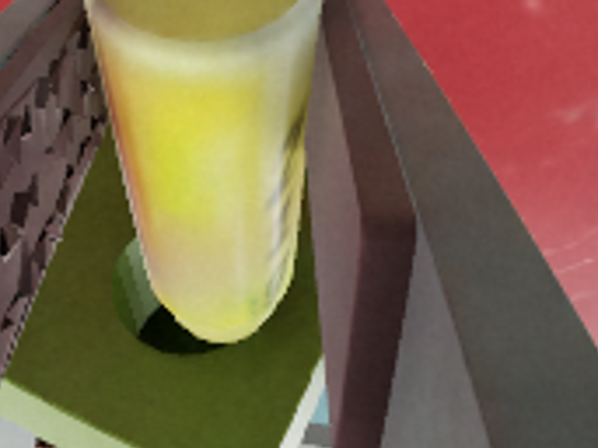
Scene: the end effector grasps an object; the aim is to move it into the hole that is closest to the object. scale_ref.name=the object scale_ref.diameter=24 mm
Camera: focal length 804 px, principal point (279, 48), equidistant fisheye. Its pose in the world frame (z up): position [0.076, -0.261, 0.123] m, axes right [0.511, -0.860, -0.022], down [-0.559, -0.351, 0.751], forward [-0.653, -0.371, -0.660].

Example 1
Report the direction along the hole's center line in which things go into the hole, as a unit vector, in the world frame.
[-0.87, -0.48, 0.00]
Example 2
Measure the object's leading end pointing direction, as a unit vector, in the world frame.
[-0.88, -0.48, -0.01]
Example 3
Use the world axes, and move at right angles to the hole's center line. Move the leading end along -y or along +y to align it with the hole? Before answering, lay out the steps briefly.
Move right ≈ -6.1 mm, along [0.48, -0.86, -0.18]
Move to the far side ≈ 4.0 mm, along [-0.09, 0.16, -0.98]
y: -6.1 × -0.86 + 4.0 × 0.16 = 5.9 mm
=> +y
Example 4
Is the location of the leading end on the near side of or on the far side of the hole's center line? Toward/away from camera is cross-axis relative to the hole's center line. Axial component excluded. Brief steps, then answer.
Leading end at (222, 298), hole at (186, 284)
Gap along the axis ≈ 0.4 mm
Pushed straight in, it lands at (222, 299)
Its miss has a component of 19.6 px to the near side
Scale that way ≈ 4.94 px/mm
Offset = 19.6 / 4.94 = 4.0 mm
=> near side
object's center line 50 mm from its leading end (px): (212, 145)
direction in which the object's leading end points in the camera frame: [-0.03, 0.65, 0.76]
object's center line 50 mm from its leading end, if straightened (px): (210, 143)
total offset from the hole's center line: 7.3 mm
